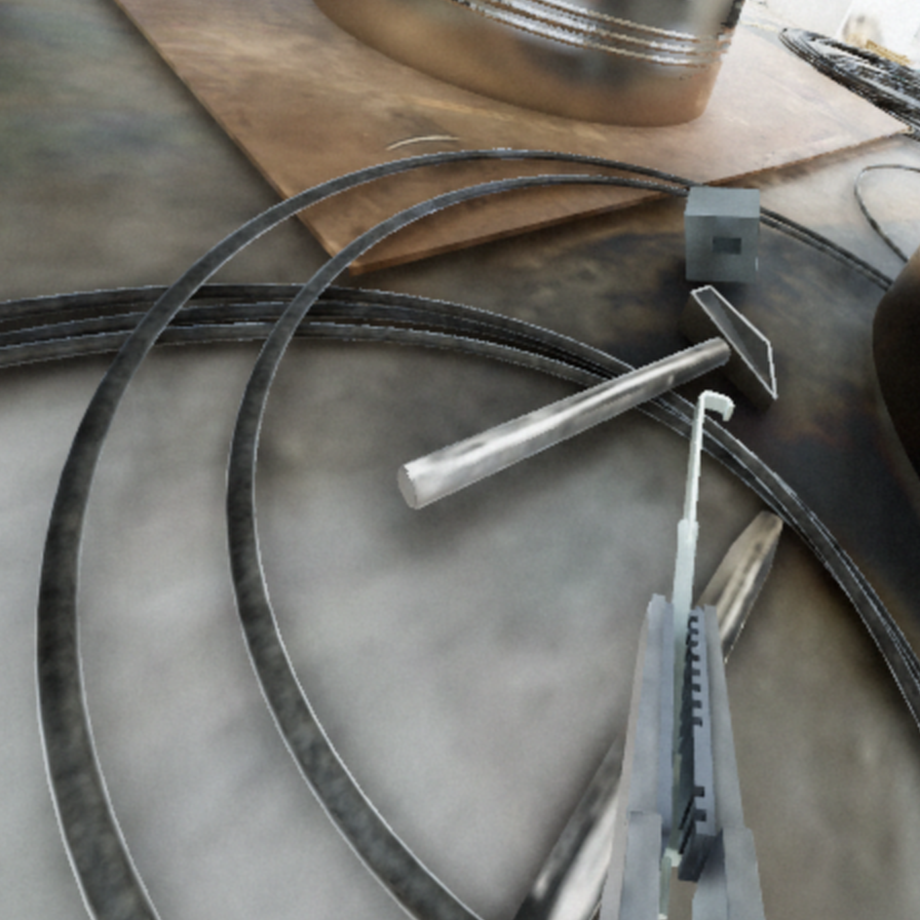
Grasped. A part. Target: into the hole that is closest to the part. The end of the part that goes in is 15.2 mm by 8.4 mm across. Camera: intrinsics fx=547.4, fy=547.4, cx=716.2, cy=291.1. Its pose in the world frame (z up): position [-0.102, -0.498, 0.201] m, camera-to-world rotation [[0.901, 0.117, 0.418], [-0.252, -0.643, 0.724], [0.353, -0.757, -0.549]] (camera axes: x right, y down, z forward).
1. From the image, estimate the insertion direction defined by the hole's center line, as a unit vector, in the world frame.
[0.33, 0.95, 0.00]
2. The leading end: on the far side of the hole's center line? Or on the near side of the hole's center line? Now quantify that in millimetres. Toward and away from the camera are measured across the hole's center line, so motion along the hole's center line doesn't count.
near side, 1.8 mm
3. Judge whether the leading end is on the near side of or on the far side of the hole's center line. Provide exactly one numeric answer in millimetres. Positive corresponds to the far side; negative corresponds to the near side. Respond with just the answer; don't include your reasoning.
-1.8
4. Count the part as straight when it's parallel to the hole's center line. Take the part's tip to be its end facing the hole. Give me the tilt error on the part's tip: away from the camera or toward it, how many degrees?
Away from the camera, 4°
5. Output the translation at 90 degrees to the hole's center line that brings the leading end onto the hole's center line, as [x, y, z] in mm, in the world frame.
[0.0, 0.0, -1.9]
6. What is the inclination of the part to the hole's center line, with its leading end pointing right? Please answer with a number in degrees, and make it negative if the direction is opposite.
-1
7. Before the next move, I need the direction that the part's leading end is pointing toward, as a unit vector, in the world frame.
[0.33, 0.94, -0.08]
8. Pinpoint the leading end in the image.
[714, 399]
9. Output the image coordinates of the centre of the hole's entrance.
[726, 245]
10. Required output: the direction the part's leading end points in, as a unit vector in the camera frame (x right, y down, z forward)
[0.03, -0.51, 0.86]
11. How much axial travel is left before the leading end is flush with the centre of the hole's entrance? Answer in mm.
Hard to tell at this size: roughly 105 to 141 mm. A closer look would help.
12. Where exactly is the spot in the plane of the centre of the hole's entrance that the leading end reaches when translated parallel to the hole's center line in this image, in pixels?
[727, 243]
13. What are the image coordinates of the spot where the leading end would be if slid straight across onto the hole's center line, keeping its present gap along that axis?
[712, 402]
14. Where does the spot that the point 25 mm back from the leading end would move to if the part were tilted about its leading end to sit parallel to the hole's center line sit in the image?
[710, 446]
